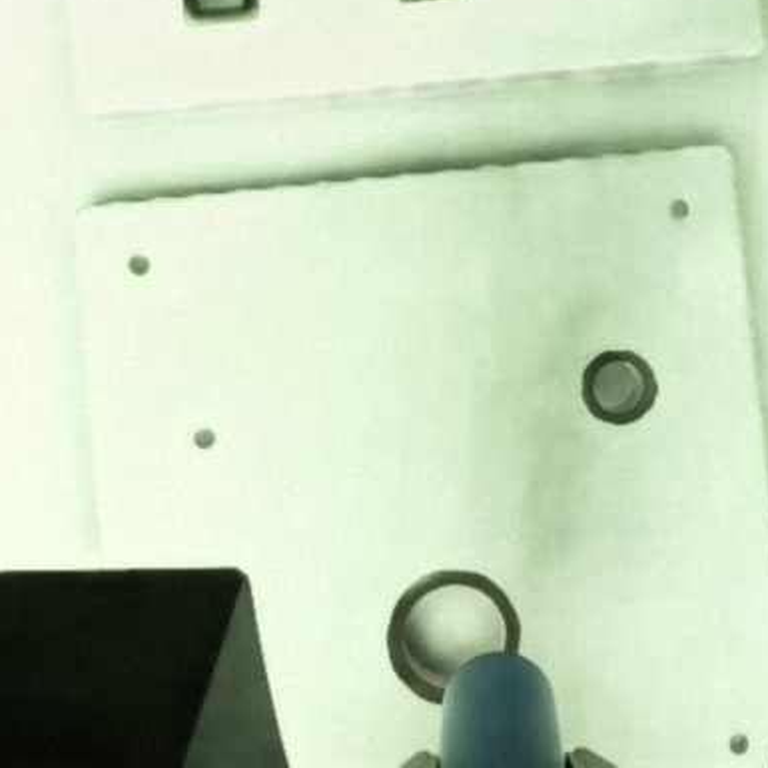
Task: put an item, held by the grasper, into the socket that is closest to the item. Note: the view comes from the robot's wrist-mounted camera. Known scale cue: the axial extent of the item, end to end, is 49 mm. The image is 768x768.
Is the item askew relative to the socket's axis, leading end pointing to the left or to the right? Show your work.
Leading end at [498, 707]
10 mm back along its center line: [499, 735]
If it were straight, that would be at [505, 733]
The difference has a component of 5.4 px to the left
At about 7.52 px/mm, that's 5.4 / 7.52 = 0.7 mm
Its rear end leans asin(0.7 / 10) = 4° that way, so its leading end points to the right
So: right
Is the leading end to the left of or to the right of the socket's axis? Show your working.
Leading end at [498, 707], socket at [454, 638]
Gap along the axis ≈ 29.0 mm
Pushed straight in, it lands at [484, 646]
Its miss has a component of 27.4 px to the right
Scale that way ≈ 6.12 px/mm
Offset = 27.4 / 6.12 = 4.5 mm
So: right
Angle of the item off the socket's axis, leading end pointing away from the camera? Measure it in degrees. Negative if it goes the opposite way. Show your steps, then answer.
If it were straight, the item would be seen about 19° from end-on
It's seen about 20° from end-on
Its rear end leans 20 - 19 = 1° further from the camera, so its leading end points nearer to the camera
So: -1
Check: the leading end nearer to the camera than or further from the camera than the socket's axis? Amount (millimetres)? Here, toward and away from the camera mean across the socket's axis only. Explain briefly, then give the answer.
Leading end at [498, 707], socket at [454, 638]
Gap along the axis ≈ 29.0 mm
Pushed straight in, it lands at [484, 646]
Its miss has a component of 15.2 px further from the camera
Scale that way ≈ 6.15 px/mm
Offset = 15.2 / 6.15 = 2.5 mm
So: 2.5 mm further
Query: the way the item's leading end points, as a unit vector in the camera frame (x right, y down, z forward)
[-0.03, 0.04, 1.00]
